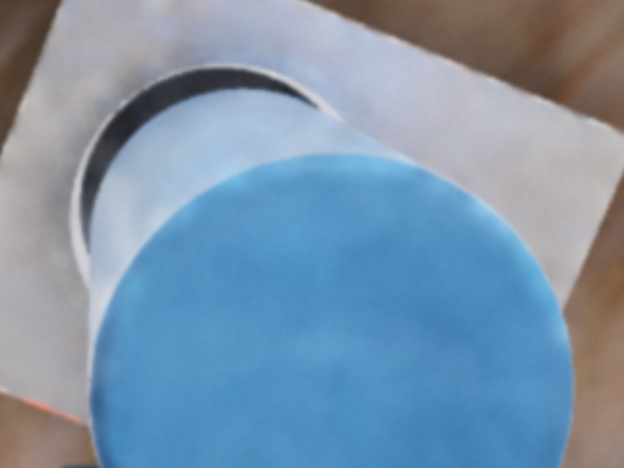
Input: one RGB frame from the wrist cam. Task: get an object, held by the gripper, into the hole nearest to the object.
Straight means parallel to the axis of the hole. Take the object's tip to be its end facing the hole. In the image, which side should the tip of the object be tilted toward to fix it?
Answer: Right
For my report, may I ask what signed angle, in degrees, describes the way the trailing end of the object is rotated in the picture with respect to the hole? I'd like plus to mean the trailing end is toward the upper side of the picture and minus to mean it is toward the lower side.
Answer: -4°
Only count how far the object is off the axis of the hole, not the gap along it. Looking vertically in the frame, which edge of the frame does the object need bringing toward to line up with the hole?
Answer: The top edge
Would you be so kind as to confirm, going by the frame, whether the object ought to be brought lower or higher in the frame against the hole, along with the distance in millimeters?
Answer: Higher, 1.8 mm
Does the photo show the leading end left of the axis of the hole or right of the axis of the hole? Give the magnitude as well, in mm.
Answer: 1.6 mm right
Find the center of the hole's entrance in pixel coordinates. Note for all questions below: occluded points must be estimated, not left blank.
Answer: (224, 219)
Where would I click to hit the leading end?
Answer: (240, 239)
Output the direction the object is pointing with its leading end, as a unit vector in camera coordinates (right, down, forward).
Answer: [-0.04, -0.16, 0.99]
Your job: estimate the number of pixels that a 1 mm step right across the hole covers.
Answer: 10.1
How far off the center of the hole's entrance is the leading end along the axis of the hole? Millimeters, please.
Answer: Unclear from nearly end-on: roughly 0 to 6 mm. A look from the side would help.
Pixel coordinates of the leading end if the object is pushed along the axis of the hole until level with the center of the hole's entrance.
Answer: (239, 237)
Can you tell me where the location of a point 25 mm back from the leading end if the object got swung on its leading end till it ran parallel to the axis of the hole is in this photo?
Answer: (253, 268)
